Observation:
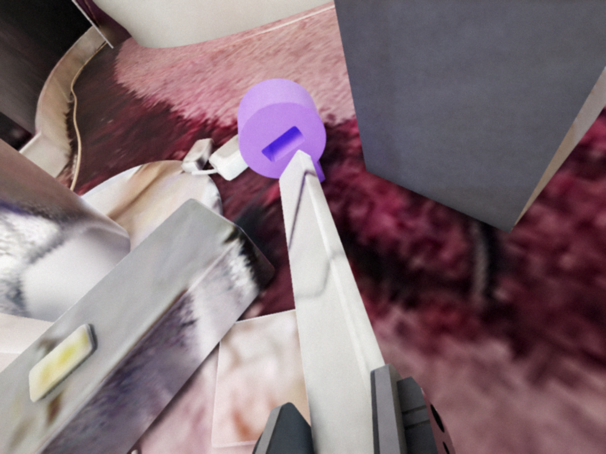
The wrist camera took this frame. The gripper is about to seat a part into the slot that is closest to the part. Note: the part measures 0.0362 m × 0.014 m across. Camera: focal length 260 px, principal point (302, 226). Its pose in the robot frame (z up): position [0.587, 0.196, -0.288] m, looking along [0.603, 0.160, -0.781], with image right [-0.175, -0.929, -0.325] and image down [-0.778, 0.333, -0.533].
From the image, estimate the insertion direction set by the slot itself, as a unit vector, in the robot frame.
[1.00, 0.00, 0.00]

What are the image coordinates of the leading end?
(294, 167)

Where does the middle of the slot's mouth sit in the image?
(283, 145)

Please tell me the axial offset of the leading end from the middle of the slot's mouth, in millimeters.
25.4 mm

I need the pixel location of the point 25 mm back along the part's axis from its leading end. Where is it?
(297, 180)

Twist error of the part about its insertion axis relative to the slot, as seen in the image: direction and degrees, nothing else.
counterclockwise 20°

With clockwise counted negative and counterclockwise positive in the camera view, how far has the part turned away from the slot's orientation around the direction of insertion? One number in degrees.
+20°

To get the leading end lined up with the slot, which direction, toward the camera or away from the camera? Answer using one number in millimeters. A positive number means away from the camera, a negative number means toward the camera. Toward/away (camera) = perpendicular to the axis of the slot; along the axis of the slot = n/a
-7.7

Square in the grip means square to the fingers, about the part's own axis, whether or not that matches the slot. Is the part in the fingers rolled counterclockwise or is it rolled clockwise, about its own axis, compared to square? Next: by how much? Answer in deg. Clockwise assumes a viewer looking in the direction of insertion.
Counterclockwise, 20 deg

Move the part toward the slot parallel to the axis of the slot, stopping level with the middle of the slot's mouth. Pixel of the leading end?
(290, 150)

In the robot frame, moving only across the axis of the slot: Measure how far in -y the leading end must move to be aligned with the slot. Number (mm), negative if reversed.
-3.4

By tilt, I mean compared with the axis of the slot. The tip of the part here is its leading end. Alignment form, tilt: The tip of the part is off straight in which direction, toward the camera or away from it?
The tip is off straight by 12° away from the camera.

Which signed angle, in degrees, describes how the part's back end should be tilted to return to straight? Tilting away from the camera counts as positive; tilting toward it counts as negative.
+12°

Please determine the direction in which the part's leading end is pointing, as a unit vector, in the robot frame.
[0.98, 0.03, -0.20]

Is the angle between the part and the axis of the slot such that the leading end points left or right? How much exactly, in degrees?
0 deg

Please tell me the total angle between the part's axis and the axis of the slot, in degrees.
12 deg

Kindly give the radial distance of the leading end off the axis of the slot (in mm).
9.2 mm
